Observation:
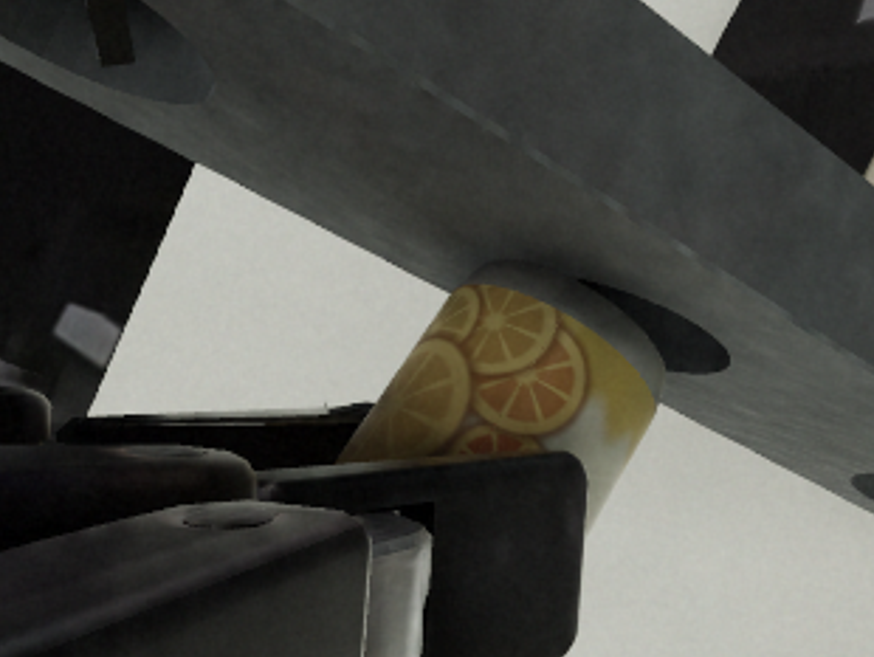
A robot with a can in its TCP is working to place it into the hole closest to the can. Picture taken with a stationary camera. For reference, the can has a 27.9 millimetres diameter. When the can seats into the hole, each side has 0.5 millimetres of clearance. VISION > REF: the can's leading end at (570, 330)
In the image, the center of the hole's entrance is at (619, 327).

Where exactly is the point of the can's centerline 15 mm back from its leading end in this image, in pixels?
(507, 432)
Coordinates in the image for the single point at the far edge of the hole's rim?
(607, 354)
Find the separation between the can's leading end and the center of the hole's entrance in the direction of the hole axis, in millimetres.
3 mm
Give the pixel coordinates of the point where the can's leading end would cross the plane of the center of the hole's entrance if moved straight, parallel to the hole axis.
(579, 304)
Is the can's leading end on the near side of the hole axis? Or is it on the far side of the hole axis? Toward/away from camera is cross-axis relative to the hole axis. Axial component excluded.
near side
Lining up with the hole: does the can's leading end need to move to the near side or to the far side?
far side
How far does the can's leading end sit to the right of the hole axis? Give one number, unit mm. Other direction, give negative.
-6
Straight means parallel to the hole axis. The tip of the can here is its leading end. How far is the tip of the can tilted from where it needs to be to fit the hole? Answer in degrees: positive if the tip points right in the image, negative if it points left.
+11°
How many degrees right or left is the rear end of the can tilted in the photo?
11° left.
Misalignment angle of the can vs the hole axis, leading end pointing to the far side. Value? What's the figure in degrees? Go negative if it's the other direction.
10
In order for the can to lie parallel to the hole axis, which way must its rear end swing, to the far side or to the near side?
far side
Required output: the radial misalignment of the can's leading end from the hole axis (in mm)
7 mm
